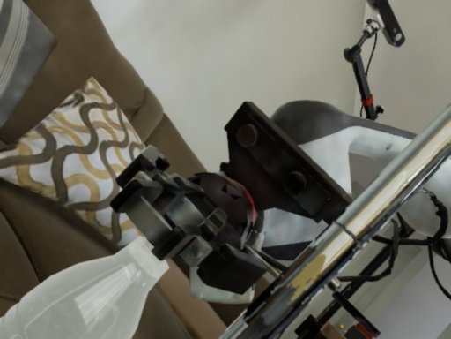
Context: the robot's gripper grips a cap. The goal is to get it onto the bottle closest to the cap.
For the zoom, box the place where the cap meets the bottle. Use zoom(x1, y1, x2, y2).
zoom(80, 180, 200, 300)
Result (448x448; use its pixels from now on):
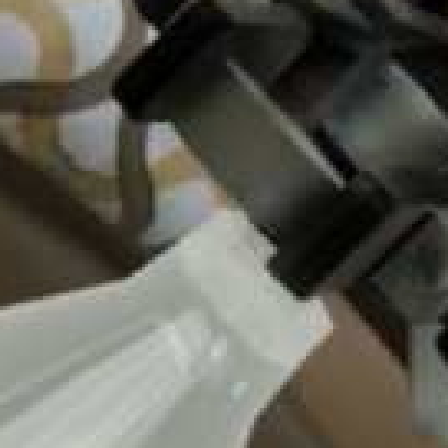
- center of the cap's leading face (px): (230, 179)
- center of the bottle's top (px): (278, 267)
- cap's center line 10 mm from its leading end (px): (279, 135)
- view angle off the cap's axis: 83 degrees
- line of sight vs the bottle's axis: 82 degrees
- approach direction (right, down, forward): [-0.73, 0.67, -0.13]
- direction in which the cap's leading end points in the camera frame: [-0.73, 0.67, -0.14]
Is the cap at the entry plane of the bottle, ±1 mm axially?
no
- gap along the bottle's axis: 0.0028 m
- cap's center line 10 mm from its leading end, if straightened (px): (279, 134)
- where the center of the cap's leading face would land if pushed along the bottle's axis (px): (216, 192)
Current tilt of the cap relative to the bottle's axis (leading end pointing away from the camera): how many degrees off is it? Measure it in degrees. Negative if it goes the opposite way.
0
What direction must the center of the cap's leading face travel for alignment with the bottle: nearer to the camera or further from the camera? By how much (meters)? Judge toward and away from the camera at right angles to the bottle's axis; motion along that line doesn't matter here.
Unclear from this view: probably between 0.0190 m nearer and 0.0050 m nearer. I'd look again from closer, or from another side.
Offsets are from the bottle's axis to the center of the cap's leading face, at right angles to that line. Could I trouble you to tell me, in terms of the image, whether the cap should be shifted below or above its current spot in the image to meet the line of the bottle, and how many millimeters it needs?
Below, 14.7 mm
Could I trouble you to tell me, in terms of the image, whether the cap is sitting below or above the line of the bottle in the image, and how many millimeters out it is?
Above, 14.7 mm
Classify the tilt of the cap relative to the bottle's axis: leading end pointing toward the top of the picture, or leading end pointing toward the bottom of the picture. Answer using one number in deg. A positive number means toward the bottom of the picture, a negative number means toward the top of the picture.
0
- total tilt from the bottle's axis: 1 degree
